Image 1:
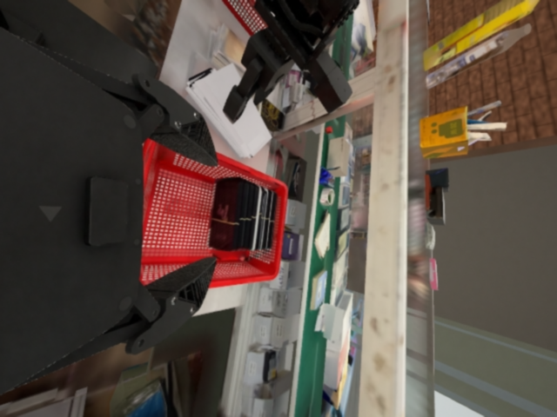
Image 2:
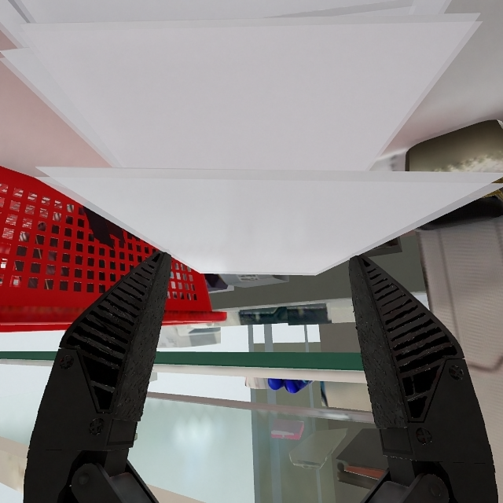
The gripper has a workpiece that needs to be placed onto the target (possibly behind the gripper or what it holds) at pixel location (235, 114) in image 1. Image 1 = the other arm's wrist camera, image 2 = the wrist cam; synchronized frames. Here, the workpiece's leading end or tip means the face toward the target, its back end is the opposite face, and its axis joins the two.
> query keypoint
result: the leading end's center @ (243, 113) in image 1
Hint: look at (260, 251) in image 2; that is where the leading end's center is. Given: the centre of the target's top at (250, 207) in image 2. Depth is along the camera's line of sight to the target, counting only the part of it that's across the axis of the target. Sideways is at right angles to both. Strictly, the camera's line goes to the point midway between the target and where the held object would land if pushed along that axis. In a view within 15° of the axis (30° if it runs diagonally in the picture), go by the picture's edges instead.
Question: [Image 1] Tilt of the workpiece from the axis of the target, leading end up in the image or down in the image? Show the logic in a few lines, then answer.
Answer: Leading end at (243, 113)
10 mm back along its center line: (245, 111)
If it were straight, that would be at (245, 111)
The difference has a component of 0.4 px down in the image
At about 0.51 px/mm, that's 0.4 / 0.51 = 0.8 mm
Its back end leans asin(0.8 / 10) = 5° that way, so its leading end points up in the image
=> Up

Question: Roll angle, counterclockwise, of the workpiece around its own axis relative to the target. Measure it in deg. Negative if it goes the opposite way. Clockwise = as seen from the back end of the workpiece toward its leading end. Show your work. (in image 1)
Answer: Across its leading end, its midline runs from (218, 70) to (262, 146)
Matched to the target, that would run from (219, 69) to (262, 147)
So it's rolled about 1° counterclockwise
=> 1

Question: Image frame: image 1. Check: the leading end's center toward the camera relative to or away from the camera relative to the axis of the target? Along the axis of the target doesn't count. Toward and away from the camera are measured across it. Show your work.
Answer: Image 1: leading end at (243, 113), target at (235, 114)
Image 2: leading end at (260, 251), target at (250, 207)
Let g be the gap along the axis, d the offset away from image 1's camera, and s the offset downward in image 1
s ≈ 5.7 mm
In image 1 it looks 16.3 mm out along the axis: 0.67 g + 0.74 d - 0.01 s = 16.3
In image 2 it looks 20.7 mm out along the axis: 0.92 g + 0.01 d + 0.39 s = 20.7
Solving: g = 20.0 mm, d = 4.0 mm
=> Away

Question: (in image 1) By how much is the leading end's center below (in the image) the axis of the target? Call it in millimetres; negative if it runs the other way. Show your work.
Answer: Leading end at (243, 113), target at (235, 114)
Gap along the axis ≈ 20.1 mm
Pushed straight on, it lands at (238, 116)
Its miss has a component of 2.7 px down in the image
Scale that way ≈ 0.49 px/mm
Offset = 2.7 / 0.49 = 5.5 mm
=> 5.5
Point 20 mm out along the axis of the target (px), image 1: (240, 111)
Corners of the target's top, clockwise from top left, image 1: (194, 81), (223, 68), (265, 139), (247, 157)
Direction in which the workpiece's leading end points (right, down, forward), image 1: [-0.72, -0.07, 0.69]
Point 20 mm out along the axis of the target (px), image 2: (252, 248)
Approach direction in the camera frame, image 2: [-0.04, -0.97, 0.25]
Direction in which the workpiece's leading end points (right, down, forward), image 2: [0.02, -0.98, 0.17]
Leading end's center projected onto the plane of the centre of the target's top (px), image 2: (258, 212)

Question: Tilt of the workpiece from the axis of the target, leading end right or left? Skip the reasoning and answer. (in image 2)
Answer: Right

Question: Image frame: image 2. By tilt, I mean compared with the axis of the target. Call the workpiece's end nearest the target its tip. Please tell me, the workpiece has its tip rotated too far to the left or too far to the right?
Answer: Too far to the right.
